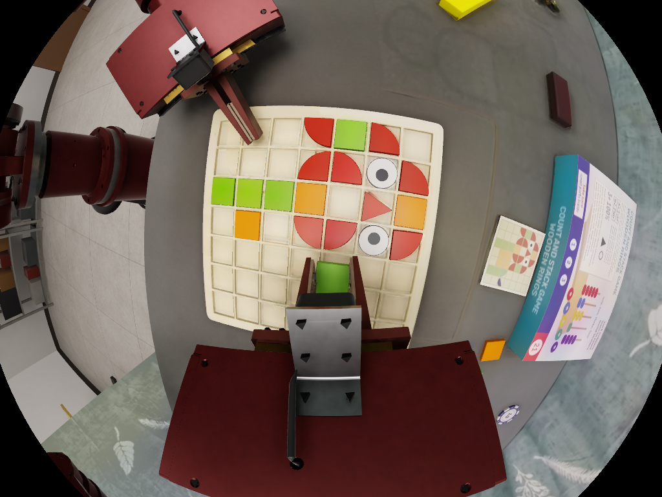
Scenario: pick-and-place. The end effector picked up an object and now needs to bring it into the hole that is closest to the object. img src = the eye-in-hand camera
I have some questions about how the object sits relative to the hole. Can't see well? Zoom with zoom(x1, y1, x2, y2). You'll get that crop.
zoom(290, 230, 390, 330)
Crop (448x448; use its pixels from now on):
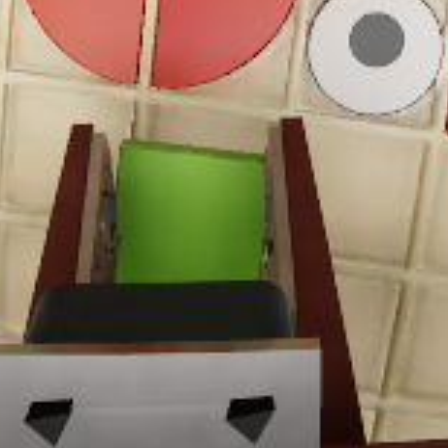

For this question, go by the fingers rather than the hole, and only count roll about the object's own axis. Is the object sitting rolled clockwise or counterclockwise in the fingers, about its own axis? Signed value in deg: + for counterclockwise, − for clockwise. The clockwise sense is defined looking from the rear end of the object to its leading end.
-9
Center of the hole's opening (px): [205, 179]
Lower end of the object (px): [190, 219]
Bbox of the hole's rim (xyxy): [131, 103, 281, 253]
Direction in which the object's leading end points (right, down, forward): [0.04, -0.19, 0.98]
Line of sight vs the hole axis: 17°
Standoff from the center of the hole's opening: 25.1 mm
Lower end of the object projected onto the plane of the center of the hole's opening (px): [204, 179]
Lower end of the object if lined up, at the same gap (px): [190, 218]
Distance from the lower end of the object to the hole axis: 0.1 mm
